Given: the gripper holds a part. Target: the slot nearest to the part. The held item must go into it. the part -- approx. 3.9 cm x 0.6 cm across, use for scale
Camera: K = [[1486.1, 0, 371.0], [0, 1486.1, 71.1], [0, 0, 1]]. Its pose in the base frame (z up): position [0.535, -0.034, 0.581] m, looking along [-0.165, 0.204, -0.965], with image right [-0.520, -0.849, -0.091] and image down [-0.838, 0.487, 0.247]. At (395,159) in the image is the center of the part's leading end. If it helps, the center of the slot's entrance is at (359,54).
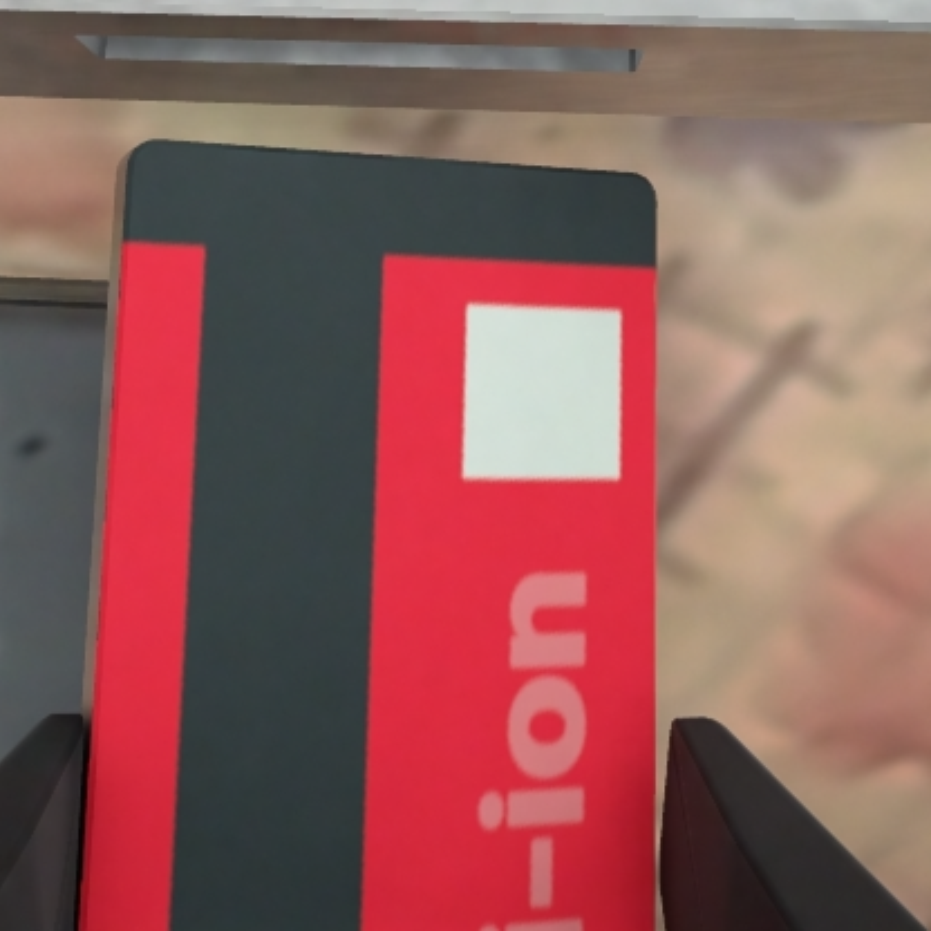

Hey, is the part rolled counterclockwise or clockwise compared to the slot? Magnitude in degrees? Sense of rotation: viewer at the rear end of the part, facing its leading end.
22 deg clockwise
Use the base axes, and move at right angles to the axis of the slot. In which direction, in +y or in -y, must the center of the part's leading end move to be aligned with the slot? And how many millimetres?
2.7 mm +y
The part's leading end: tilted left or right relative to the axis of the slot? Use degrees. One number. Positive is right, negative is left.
-1
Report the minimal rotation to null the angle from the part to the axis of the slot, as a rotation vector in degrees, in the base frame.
[1, 2, 0]
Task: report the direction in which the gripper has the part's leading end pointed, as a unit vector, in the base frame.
[0.78, -0.48, -0.41]
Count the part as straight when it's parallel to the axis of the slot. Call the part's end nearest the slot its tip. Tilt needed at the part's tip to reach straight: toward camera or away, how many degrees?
Away, 2°
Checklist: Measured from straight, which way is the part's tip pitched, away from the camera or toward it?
The tip is pitched 2° toward the camera.
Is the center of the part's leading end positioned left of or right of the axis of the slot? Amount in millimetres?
3.0 mm right
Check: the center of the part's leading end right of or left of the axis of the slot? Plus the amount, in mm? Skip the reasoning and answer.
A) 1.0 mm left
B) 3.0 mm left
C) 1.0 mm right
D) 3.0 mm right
D
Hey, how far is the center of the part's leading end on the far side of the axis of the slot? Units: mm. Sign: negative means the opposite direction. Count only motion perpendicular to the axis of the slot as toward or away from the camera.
-0.8
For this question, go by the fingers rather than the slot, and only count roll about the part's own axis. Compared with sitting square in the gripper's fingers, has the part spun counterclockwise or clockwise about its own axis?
clockwise
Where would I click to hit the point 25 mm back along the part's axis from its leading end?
(383,521)
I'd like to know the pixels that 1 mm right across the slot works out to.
13.6
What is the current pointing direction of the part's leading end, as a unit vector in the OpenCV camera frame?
[0.03, -0.99, 0.17]
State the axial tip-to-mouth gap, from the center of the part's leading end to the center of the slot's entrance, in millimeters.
7.8
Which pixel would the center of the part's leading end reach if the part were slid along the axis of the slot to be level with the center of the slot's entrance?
(399,53)
